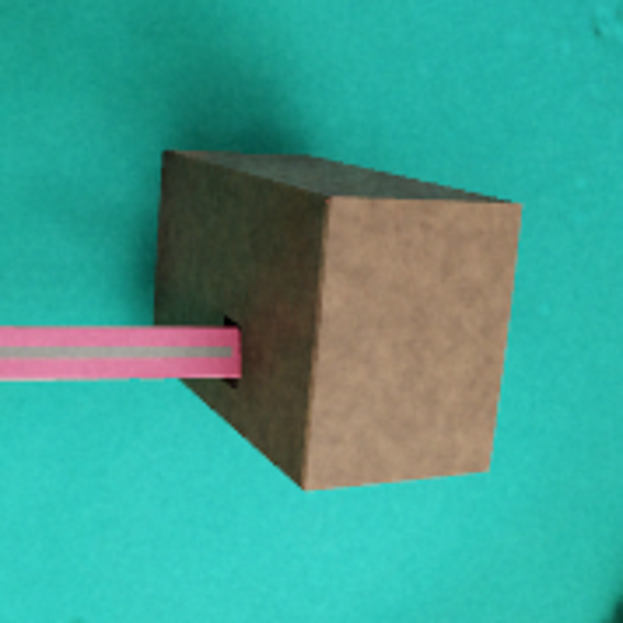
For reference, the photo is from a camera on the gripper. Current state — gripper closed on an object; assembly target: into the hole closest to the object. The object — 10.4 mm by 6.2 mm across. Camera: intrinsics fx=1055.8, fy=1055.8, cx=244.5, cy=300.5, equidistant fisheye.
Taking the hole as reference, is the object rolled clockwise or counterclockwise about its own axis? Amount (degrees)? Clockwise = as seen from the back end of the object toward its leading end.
Hard to tell from this view: probably between 6 degrees clockwise and 28 degrees counterclockwise. I'd look again from closer, or from another side.

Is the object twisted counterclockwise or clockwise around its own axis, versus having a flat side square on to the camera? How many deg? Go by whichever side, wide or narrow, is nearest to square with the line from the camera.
Can't tell exactly from this view: probably between 3 degrees clockwise and 31 degrees counterclockwise. A closer look or another angle would help.

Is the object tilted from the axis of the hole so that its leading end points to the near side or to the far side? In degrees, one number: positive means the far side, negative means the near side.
0

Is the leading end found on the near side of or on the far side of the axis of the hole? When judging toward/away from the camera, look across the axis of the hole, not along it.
near side
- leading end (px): [235, 352]
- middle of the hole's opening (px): [230, 352]
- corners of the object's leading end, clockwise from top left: [230, 328], [240, 326], [241, 376], [231, 377]
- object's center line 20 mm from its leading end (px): [144, 353]
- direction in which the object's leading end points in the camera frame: [0.93, 0.01, 0.37]
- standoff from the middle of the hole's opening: 0.9 mm
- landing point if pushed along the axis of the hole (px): [239, 352]
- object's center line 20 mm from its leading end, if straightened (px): [144, 355]
